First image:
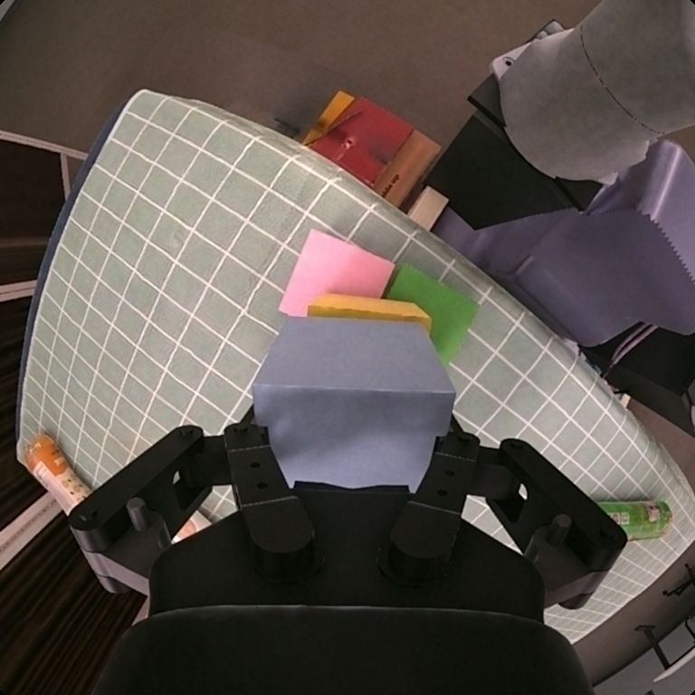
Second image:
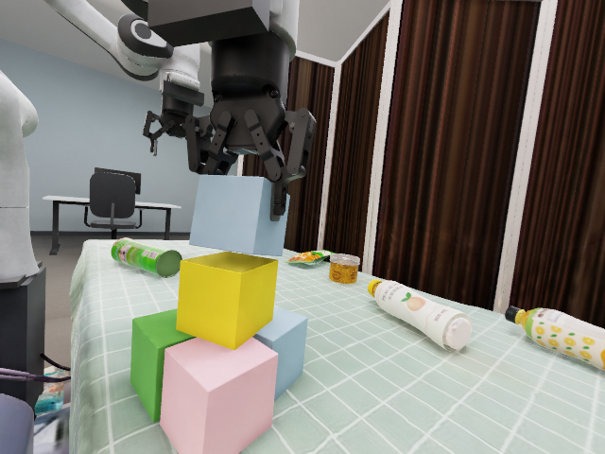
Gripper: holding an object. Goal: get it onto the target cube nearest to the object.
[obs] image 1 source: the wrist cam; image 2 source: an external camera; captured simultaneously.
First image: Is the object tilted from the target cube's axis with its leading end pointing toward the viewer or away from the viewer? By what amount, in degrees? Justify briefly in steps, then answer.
If it were straight, the object would be seen about 19° from end-on
It's seen about 29° from end-on
Its tail end leans 29 - 19 = 10° away from the viewer, so its leading end points toward the viewer
Final answer: Toward, 10 degrees
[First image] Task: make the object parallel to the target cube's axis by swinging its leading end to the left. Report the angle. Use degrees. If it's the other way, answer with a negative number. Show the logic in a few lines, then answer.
Leading end at [353, 377]
50 mm back along its center line: [351, 434]
If it were straight, that would be at [348, 417]
The difference has a component of 3.5 px to the right
At about 2.38 px/mm, that's 3.5 / 2.38 = 1.5 mm
Its tail end leans asin(1.5 / 50) = 2° that way, so its leading end points to the left
Final answer: -2
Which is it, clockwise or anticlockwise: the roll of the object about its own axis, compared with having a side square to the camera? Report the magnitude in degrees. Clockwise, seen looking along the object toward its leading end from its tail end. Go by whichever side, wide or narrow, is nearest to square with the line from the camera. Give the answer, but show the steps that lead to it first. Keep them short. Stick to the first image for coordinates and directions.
Across its leading end, its midline runs from [290, 374] to [415, 380]
Square to the camera, that would run from [290, 375] to [415, 379]
So it's rolled about 1° clockwise
Final answer: Clockwise, 1 degree
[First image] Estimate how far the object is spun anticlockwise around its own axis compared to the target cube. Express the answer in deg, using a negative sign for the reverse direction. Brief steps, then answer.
Across its leading end, its midline runs from [290, 374] to [415, 380]
Matched to the target cube, that would run from [290, 371] to [414, 382]
So it's rolled about 3° anticlockwise
Final answer: 3
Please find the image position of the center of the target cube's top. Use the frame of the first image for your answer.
[363, 371]
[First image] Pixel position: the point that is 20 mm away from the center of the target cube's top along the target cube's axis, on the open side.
[362, 383]
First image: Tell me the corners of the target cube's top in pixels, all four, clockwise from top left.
[306, 304], [432, 317], [413, 431], [299, 419]
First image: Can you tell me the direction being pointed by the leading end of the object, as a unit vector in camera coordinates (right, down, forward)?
[0.03, -0.41, 0.91]
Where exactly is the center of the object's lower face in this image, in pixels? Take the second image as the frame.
[239, 251]
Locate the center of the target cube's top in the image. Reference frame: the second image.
[233, 259]
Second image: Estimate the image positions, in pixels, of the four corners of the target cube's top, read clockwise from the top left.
[179, 259], [227, 250], [279, 259], [242, 272]
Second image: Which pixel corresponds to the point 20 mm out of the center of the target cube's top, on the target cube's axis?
[234, 240]
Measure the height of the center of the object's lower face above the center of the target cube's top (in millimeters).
9.0 mm
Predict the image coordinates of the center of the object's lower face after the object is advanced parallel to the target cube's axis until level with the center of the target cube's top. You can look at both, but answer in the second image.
[238, 260]
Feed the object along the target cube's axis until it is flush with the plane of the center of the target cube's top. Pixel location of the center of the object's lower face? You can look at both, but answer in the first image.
[353, 372]
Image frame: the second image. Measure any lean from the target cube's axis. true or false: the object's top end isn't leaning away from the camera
false
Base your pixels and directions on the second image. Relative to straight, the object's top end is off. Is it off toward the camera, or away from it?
away
